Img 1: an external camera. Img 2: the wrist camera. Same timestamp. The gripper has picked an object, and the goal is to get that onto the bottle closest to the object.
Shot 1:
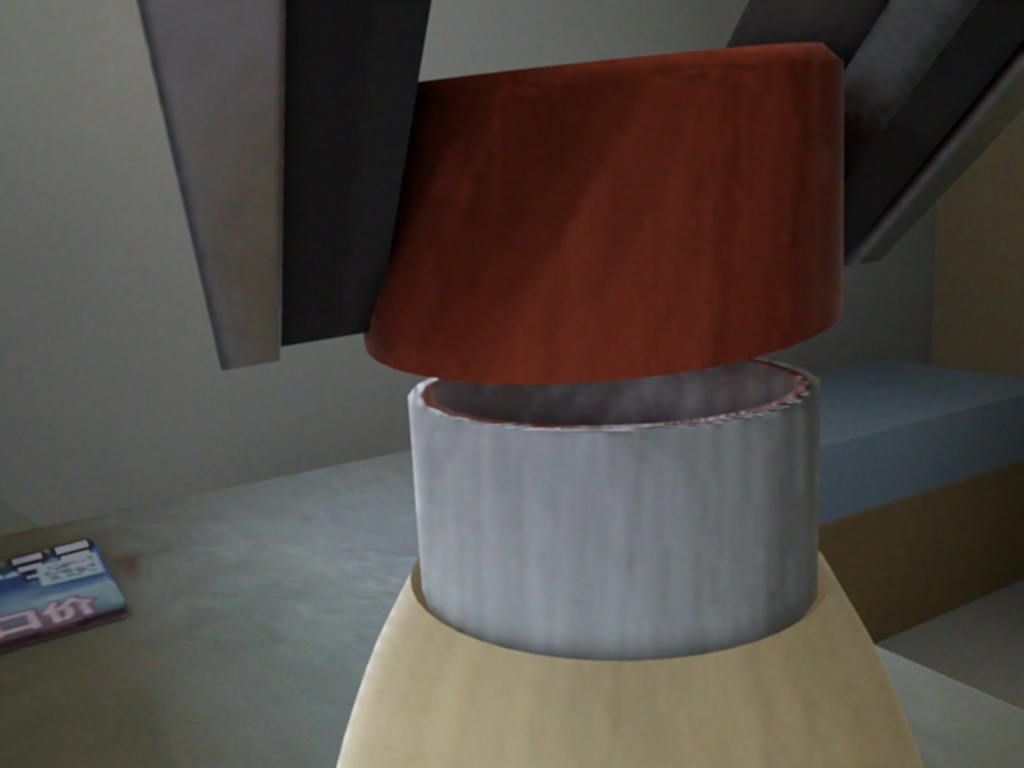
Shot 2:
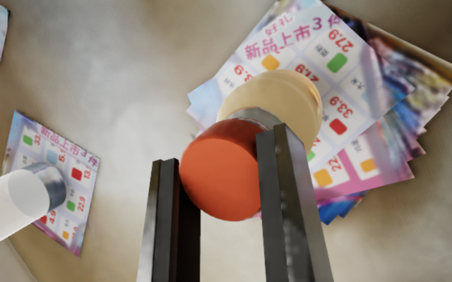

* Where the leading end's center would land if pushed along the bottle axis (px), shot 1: (599, 386)
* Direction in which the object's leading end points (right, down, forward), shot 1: [0.10, 0.95, 0.29]

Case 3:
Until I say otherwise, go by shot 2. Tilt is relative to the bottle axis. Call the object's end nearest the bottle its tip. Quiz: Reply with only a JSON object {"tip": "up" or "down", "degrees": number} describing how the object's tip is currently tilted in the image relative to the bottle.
{"tip": "up", "degrees": 6}

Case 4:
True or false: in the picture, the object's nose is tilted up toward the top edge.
True
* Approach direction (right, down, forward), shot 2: [0.32, -0.28, 0.91]
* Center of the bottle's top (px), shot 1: (610, 382)
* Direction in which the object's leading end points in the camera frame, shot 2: [0.36, -0.37, 0.86]
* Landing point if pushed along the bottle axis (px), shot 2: (241, 156)
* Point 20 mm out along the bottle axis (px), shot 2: (231, 167)
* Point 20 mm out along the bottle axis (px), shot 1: (604, 152)
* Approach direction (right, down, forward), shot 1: [0.05, 0.98, 0.19]
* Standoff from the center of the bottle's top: 6 mm

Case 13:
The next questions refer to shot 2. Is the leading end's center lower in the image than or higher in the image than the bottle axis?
Lower

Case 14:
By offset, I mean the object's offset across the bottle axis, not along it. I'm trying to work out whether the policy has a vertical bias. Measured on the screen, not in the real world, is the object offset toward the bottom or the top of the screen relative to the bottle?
Bottom
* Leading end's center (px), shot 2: (237, 160)
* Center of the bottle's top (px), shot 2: (244, 152)
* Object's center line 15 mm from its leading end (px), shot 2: (225, 175)
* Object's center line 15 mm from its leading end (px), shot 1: (583, 135)
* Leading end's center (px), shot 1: (597, 314)

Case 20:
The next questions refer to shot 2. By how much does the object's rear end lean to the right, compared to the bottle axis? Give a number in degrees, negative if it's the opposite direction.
-3

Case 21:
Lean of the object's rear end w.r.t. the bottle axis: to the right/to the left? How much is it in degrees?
3° left

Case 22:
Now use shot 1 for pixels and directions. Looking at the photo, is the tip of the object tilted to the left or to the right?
To the right.

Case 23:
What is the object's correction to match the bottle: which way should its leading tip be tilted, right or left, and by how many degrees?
Left, 2 degrees
